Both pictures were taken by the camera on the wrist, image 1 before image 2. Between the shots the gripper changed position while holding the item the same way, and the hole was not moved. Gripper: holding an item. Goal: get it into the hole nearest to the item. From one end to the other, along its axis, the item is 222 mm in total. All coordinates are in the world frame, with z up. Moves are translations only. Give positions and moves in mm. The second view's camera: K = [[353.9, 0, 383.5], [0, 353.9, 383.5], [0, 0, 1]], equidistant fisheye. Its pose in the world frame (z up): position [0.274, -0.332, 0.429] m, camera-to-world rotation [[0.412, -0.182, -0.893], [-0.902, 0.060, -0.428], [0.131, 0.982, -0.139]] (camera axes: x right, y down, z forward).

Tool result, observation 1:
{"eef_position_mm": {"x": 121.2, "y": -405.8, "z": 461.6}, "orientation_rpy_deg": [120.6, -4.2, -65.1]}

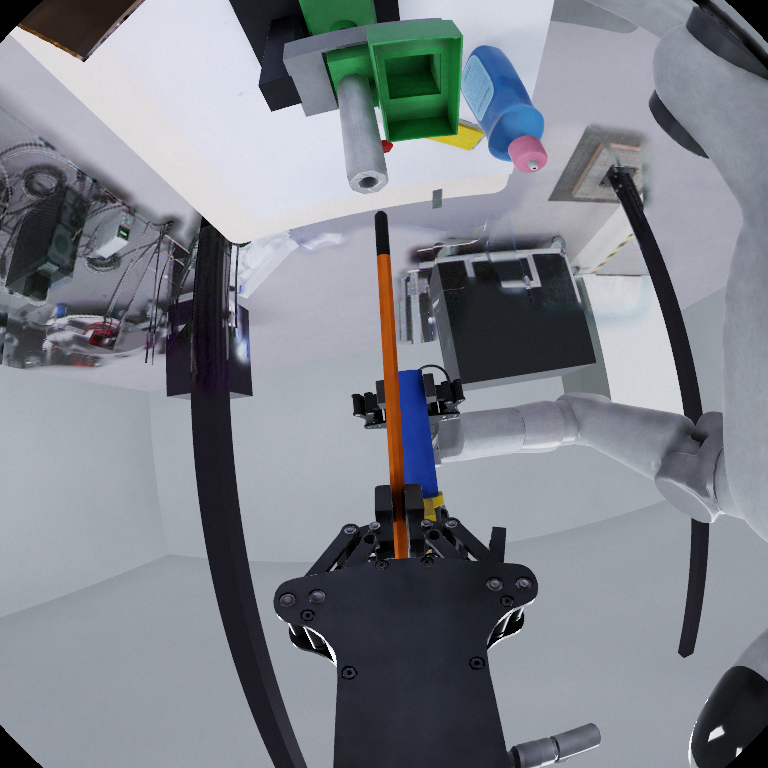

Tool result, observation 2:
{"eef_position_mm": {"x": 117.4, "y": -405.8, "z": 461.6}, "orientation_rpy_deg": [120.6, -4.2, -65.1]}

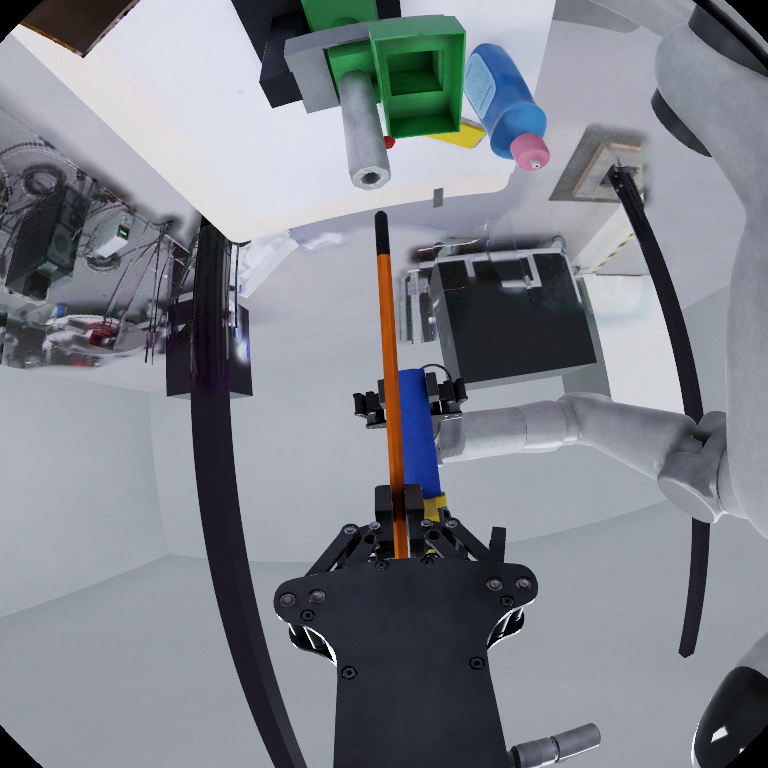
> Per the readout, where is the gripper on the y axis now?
-405.8 mm
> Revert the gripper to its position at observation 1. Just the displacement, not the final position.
{"x": 3.8, "y": 0.0, "z": 0.0}
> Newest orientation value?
[120.6, -4.2, -65.1]
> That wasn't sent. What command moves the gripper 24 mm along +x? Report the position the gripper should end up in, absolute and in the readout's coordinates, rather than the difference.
{"x": 141.4, "y": -405.8, "z": 461.6}
